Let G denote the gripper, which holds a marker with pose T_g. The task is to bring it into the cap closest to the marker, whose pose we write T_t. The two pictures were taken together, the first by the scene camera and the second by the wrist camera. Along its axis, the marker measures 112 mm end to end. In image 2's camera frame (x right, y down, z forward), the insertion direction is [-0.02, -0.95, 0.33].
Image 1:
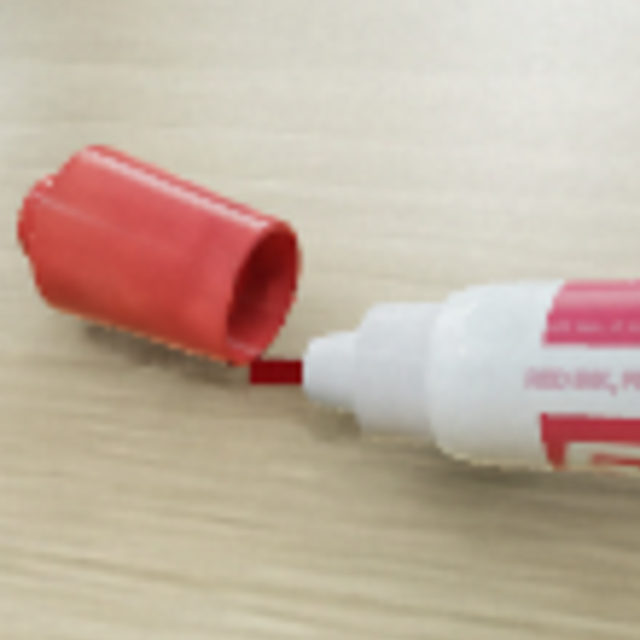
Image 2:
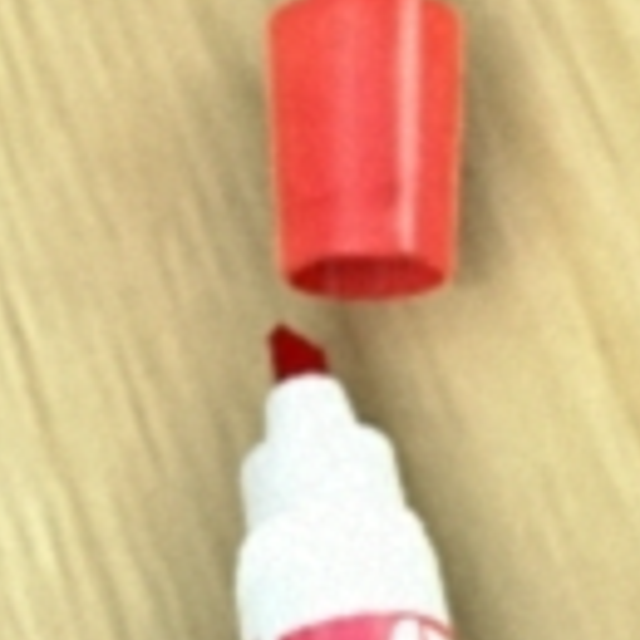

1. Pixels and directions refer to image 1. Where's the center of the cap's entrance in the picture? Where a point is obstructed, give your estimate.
[262, 295]

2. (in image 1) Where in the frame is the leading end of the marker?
[253, 370]

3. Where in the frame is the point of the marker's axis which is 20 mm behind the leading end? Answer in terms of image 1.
[446, 374]

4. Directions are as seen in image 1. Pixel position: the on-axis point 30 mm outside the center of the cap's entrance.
[534, 394]

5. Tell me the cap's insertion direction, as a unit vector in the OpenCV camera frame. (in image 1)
[-0.82, -0.39, 0.43]

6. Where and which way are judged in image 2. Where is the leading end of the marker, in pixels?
[285, 331]

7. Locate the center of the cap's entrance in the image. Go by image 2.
[366, 277]

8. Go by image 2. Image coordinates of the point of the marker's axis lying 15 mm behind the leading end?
[311, 482]

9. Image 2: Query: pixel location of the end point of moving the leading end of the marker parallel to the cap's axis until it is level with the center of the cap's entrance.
[285, 290]

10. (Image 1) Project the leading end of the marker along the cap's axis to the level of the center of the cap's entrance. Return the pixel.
[223, 358]

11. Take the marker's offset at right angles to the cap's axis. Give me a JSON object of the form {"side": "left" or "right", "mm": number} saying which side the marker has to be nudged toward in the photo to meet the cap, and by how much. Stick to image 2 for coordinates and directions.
{"side": "right", "mm": 7}

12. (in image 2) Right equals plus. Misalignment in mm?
-7 mm

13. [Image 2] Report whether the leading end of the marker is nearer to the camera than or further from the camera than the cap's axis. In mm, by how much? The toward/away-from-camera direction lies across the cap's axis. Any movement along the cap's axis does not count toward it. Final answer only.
4 mm further

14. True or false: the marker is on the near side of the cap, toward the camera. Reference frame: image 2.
False

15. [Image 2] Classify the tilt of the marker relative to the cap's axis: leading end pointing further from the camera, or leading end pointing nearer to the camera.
further

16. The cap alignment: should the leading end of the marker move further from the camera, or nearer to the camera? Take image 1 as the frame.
further

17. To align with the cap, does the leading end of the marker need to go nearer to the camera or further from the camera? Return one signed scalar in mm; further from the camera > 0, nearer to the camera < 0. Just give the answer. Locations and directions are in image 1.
+3
